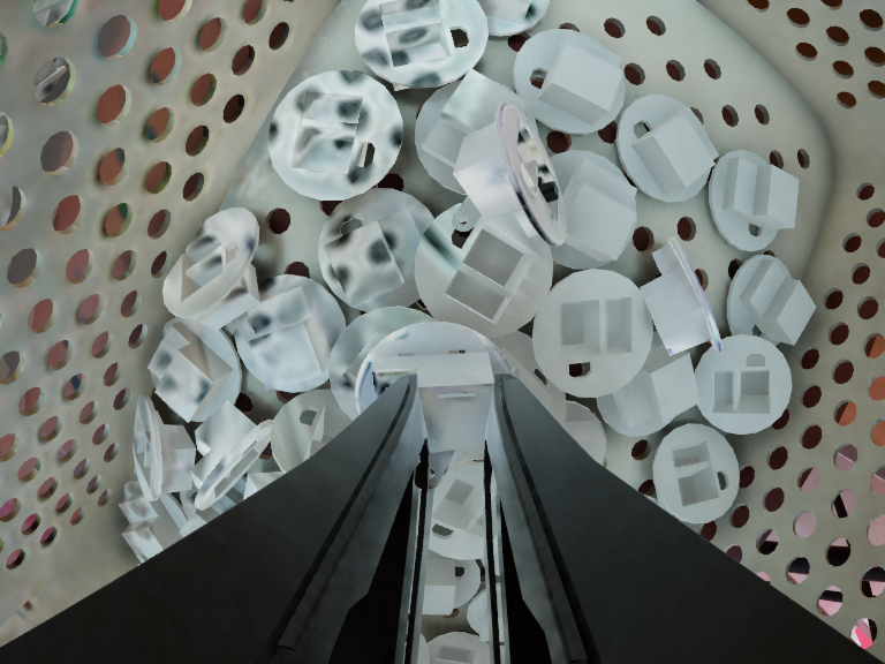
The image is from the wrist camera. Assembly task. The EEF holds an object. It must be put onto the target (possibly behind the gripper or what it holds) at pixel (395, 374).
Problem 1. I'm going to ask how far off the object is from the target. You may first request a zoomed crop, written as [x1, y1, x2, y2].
[280, 270, 640, 630]
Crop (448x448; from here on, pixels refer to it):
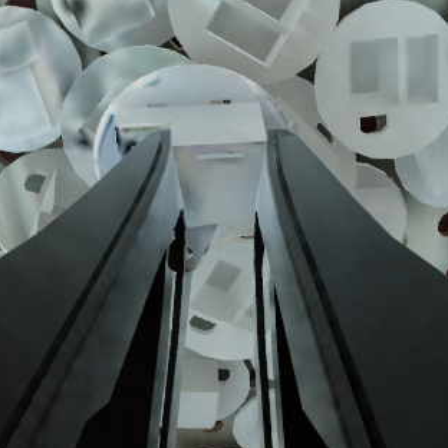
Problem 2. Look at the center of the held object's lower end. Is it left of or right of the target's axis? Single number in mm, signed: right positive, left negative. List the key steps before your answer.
Leading end at (193, 153), target at (143, 130)
Gap along the axis ≈ 14.2 mm
Pushed straight on, it lands at (192, 130)
Its miss has a component of 48.3 px right
Scale that way ≈ 5.11 px/mm
Offset = 48.3 / 5.11 = 9.5 mm
Answer: 9.5
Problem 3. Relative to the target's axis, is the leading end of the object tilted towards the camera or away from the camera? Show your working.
If it were straight, the object would be seen about 19° from end-on
It's seen about 29° from end-on
Its rear end leans 29 - 19 = 10° away from the camera, so its leading end points towards the camera
Answer: Towards
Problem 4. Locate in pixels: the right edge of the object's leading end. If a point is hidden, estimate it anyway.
(288, 161)
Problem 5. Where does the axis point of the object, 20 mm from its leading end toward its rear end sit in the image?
(195, 222)
